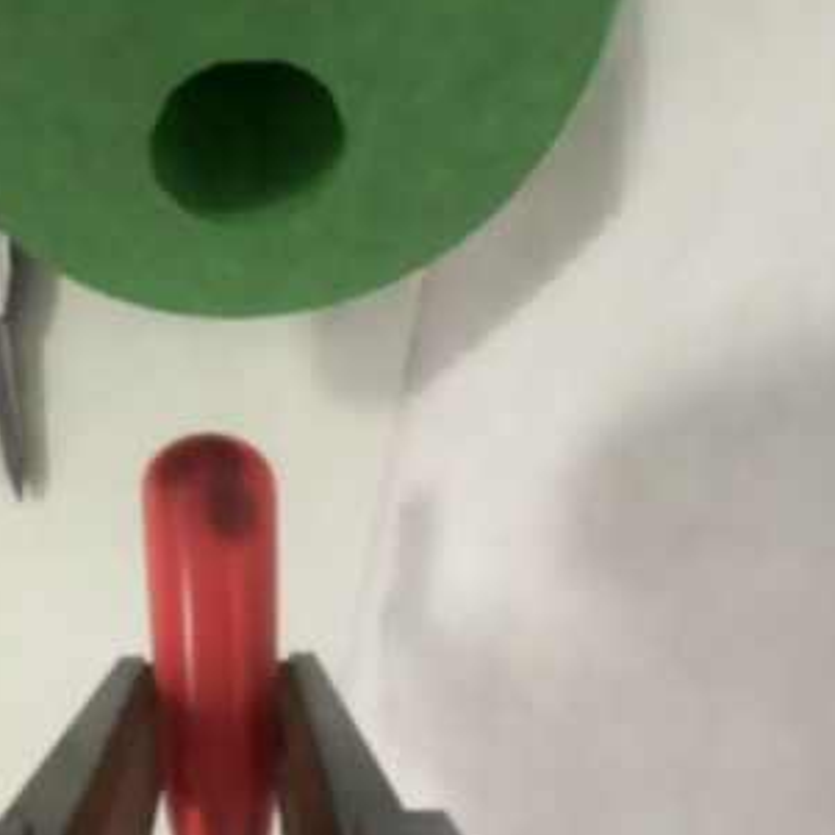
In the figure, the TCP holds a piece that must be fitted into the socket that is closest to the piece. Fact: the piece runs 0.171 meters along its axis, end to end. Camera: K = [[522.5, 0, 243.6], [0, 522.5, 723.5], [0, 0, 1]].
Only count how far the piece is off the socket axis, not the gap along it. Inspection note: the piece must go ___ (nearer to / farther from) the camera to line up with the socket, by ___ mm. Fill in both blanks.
Nearer to, 5 mm

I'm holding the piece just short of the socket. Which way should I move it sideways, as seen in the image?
Right.
